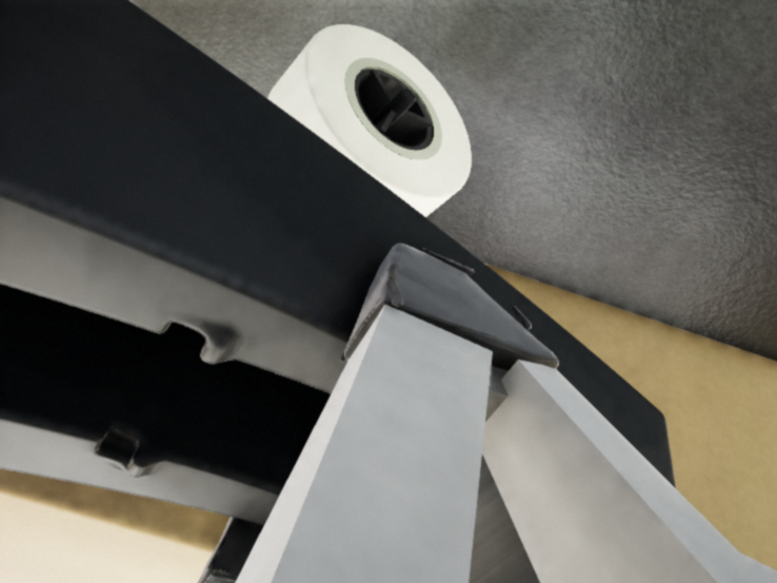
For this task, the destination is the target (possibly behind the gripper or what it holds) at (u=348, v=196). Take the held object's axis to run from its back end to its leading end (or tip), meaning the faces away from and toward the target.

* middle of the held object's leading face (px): (312, 273)
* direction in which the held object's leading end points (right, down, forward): [0.15, -0.58, 0.80]
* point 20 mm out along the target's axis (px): (327, 258)
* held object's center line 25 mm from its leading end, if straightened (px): (274, 379)
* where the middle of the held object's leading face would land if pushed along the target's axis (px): (349, 166)
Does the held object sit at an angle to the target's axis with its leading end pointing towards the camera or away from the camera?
away
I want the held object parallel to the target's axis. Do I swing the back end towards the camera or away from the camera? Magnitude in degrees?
away, 13°
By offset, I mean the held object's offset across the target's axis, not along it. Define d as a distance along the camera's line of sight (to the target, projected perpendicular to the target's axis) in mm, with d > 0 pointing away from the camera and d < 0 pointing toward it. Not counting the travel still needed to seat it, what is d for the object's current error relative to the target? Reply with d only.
-8.4
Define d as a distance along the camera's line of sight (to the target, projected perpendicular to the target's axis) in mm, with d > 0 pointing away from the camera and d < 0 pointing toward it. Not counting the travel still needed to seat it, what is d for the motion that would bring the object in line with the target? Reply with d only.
8.4
